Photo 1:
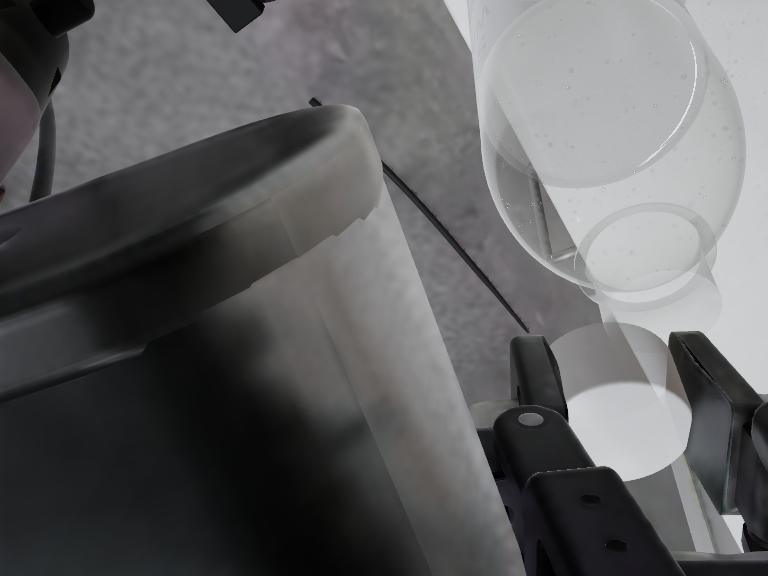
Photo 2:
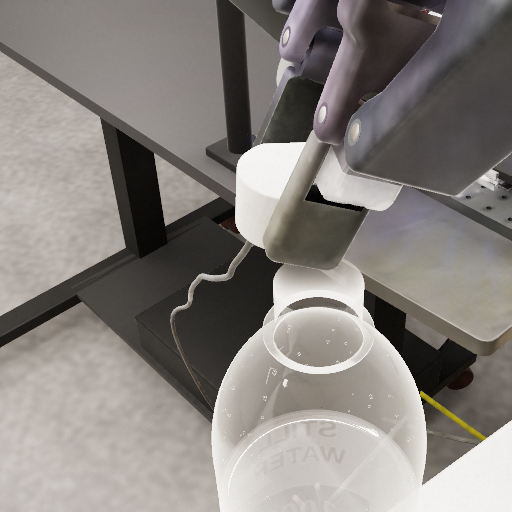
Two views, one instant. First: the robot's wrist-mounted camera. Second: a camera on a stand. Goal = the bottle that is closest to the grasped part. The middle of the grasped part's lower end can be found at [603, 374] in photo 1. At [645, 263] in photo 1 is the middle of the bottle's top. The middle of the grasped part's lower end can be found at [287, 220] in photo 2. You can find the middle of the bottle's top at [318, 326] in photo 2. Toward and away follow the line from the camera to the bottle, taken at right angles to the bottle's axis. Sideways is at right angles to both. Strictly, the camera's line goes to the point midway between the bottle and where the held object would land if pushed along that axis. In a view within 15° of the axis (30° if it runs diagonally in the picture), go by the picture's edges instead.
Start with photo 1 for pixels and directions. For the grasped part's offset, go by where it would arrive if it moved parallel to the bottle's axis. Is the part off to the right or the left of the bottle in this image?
The left

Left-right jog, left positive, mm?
-15 mm

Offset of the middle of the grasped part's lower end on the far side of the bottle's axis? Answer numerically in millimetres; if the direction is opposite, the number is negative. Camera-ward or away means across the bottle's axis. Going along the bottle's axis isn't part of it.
1

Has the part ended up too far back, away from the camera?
Yes

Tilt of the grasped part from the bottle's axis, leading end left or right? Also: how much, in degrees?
left, 1°

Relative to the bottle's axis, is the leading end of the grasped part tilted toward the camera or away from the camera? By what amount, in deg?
away, 5°

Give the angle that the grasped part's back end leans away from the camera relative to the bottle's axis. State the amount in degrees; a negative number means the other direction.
-5

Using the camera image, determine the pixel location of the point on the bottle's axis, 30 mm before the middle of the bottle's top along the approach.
[675, 354]

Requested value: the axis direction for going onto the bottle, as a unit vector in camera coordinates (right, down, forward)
[0.04, -0.67, 0.74]

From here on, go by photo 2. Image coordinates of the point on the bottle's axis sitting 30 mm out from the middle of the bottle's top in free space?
[318, 249]

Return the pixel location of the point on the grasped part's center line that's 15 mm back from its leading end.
[290, 176]

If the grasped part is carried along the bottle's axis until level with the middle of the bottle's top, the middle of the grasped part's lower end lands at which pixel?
[289, 297]

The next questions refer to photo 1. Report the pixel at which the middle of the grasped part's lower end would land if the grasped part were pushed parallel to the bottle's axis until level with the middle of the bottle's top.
[582, 283]
